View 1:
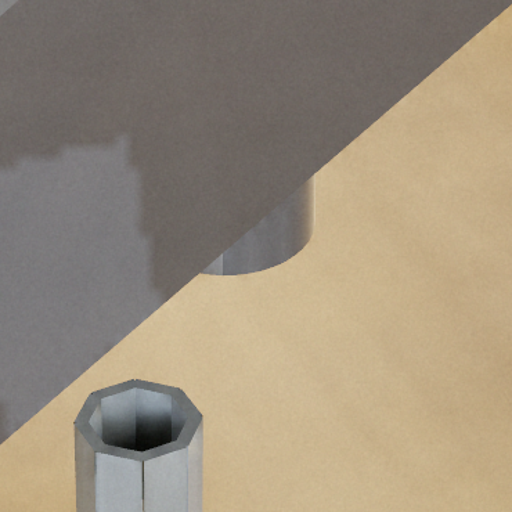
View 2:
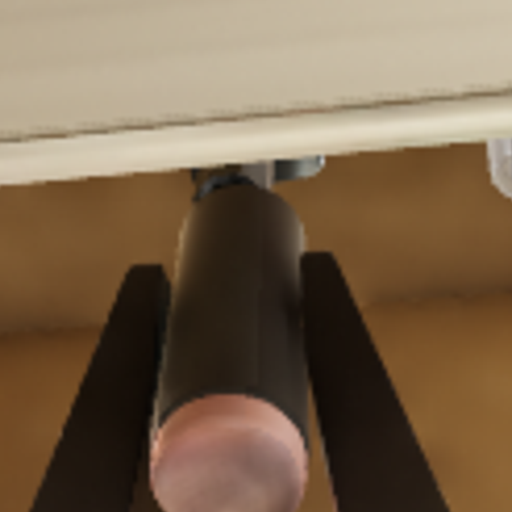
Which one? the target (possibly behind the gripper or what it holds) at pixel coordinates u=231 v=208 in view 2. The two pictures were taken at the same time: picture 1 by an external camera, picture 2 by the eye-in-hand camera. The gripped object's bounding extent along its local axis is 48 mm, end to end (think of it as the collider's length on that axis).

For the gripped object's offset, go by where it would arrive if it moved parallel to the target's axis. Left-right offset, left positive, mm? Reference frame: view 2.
-2.1 mm
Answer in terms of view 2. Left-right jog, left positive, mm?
2.1 mm
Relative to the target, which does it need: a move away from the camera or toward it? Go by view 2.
away
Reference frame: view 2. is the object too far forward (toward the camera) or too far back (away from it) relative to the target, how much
too far forward, 8.3 mm
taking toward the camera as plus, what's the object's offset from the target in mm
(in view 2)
+8.3 mm
